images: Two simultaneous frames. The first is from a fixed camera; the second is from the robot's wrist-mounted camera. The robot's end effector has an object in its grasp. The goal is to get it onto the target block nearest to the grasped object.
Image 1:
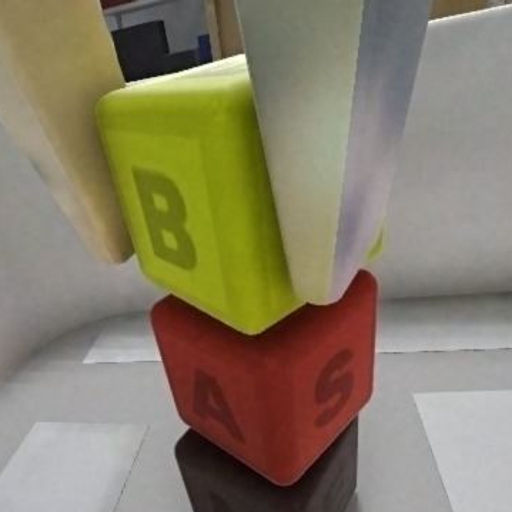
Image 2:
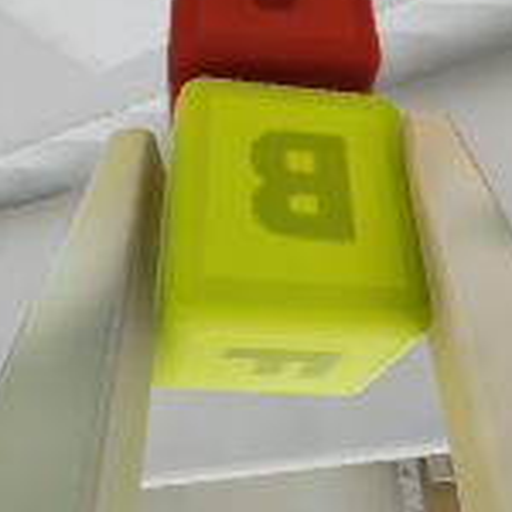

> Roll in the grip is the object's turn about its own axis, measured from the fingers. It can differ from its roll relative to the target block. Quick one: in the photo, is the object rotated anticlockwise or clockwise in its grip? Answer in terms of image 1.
It's rotated clockwise in its grip.
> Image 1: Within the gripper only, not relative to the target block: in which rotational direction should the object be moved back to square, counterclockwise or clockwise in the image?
Counterclockwise
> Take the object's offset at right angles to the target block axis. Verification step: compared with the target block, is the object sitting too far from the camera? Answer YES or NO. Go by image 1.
YES
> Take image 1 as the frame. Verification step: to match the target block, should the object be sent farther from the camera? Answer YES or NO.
NO
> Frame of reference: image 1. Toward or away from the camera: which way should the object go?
Toward the camera
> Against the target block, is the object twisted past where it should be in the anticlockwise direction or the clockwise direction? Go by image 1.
clockwise
